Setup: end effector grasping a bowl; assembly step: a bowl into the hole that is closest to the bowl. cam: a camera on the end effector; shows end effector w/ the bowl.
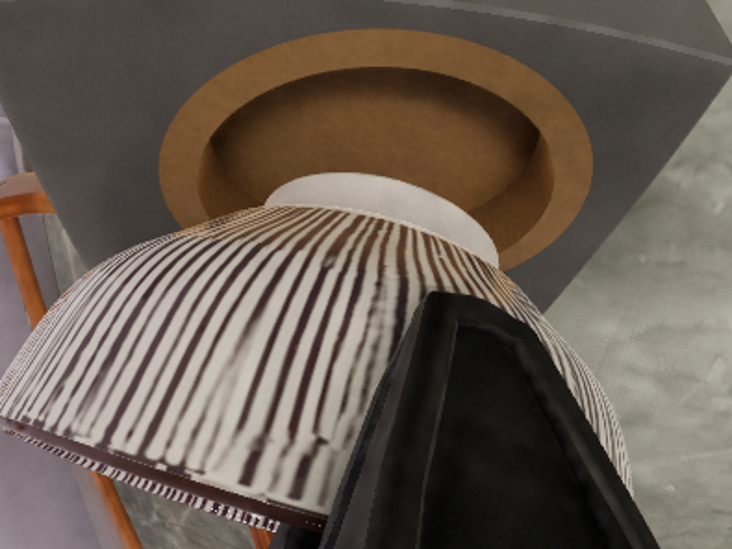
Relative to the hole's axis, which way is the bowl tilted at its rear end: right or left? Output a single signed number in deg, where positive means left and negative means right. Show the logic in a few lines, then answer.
Leading end at [379, 244]
50 mm back along its center line: [313, 485]
If it were straight, that would be at [380, 492]
The difference has a component of 68.5 px left
At about 5.69 px/mm, that's 68.5 / 5.69 = 12.0 mm
Its rear end leans asin(12.0 / 50) = 14° that way, so its leading end points right
Final answer: +14
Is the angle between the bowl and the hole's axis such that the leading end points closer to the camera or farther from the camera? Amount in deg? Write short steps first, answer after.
If it were straight, the bowl would be seen about 59° from end-on
It's seen about 61° from end-on
Its rear end leans 61 - 59 = 2° farther from the camera, so its leading end points closer to the camera
Final answer: Closer, 2°
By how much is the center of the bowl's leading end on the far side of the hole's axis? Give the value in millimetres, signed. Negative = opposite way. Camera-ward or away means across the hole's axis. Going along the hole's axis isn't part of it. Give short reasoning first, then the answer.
Leading end at [379, 244], hole at [376, 200]
Gap along the axis ≈ 10.4 mm
Pushed straight in, it lands at [378, 203]
Its miss has a component of 3.0 px farther from the camera
Scale that way ≈ 2.71 px/mm
Offset = 3.0 / 2.71 = 1.1 mm
Final answer: +1.1
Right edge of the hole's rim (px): [550, 199]
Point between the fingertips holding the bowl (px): [513, 379]
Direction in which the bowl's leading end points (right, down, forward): [0.27, -0.88, 0.39]
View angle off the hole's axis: 55°
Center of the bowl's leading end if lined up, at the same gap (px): [377, 241]
